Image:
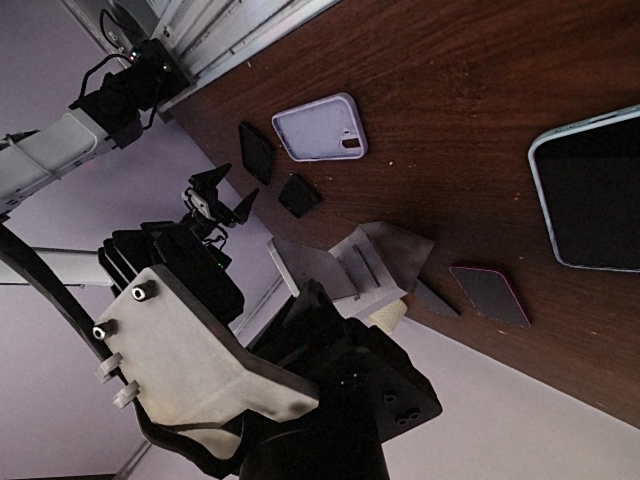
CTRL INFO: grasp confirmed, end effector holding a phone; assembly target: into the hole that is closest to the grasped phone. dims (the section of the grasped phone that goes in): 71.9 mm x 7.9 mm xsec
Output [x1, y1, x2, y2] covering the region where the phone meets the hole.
[230, 160, 400, 330]
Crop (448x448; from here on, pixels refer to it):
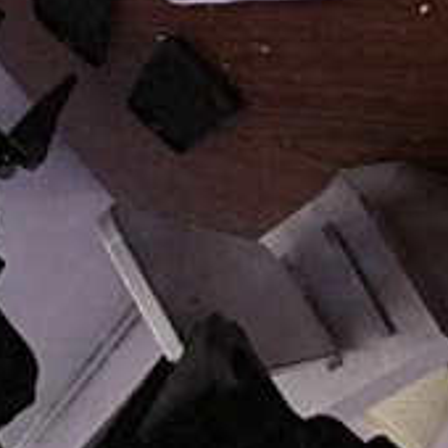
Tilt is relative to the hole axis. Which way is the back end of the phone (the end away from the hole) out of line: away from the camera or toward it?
Toward it
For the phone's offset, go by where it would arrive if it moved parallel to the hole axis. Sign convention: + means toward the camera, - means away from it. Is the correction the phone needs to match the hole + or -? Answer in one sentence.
The correction is +.
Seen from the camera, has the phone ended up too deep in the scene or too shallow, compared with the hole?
Too deep
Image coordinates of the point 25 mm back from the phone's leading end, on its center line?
(281, 299)
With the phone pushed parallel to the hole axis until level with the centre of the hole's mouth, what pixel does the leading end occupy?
(304, 303)
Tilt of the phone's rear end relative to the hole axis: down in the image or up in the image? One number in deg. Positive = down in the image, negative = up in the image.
7
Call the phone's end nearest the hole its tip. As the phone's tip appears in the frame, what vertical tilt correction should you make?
Tip tilted down
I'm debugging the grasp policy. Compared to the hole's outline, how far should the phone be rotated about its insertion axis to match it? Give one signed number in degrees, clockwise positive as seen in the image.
4°
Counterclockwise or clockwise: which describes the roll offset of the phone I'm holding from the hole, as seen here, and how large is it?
Counterclockwise, 4°.
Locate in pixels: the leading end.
(298, 300)
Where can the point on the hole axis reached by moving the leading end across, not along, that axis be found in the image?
(301, 306)
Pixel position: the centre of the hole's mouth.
(307, 308)
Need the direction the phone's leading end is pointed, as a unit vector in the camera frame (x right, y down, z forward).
[0.42, 0.16, 0.89]
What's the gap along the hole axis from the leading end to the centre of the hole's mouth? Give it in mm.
Can't tell exactly at this size: about 0 to 15 mm. A closer look would settle it.
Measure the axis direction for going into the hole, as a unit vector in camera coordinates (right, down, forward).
[0.55, 0.34, 0.76]
